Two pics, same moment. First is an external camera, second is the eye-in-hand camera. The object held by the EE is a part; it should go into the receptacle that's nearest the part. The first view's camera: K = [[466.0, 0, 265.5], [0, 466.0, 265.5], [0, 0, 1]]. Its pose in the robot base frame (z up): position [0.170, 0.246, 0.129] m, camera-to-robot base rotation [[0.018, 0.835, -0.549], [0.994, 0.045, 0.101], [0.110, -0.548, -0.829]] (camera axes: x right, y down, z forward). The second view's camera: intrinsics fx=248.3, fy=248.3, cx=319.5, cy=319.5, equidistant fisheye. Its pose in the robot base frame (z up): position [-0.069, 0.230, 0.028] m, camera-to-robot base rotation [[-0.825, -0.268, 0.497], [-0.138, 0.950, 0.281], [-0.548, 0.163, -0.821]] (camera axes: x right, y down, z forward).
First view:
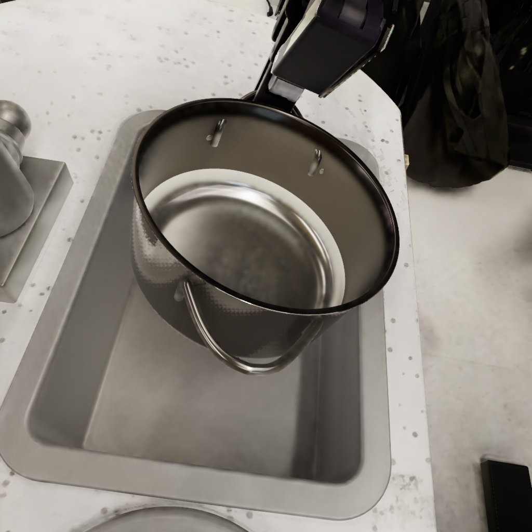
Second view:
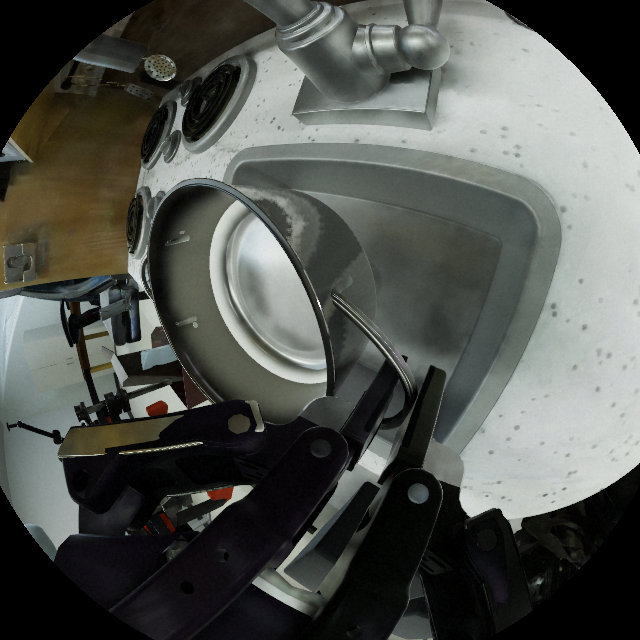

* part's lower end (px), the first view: (237, 265)
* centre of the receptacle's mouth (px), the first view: (228, 263)
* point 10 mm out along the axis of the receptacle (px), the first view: (229, 253)
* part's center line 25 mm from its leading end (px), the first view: (251, 238)
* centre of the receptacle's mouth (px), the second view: (316, 282)
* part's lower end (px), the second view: (288, 287)
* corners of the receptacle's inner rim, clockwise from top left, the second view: (235, 162), (544, 211), (428, 464), (208, 325)
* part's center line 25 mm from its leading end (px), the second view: (259, 301)
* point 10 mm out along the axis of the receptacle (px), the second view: (306, 283)
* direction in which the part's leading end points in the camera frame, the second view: [0.52, -0.40, 0.75]
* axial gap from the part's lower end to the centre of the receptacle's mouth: 14 mm
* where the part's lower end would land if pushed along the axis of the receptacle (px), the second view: (301, 286)
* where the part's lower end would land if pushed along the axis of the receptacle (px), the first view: (235, 278)
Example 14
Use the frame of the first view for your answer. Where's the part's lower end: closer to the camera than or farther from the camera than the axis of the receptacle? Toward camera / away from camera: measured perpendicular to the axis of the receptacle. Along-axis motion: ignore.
closer
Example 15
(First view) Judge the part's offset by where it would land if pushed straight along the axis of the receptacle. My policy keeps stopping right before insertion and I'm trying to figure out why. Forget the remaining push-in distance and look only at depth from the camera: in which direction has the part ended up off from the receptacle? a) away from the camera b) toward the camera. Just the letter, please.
b
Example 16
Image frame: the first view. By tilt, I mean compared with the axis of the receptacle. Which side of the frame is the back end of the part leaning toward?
Right
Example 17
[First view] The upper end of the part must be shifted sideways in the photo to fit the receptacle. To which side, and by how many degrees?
Left, 13.5°
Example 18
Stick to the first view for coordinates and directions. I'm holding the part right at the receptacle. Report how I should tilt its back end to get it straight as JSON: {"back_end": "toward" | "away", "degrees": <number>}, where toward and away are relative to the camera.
{"back_end": "toward", "degrees": 3.7}
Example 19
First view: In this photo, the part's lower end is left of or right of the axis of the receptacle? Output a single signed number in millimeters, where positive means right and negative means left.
5
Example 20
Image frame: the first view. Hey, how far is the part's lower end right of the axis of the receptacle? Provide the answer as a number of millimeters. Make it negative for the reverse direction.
5
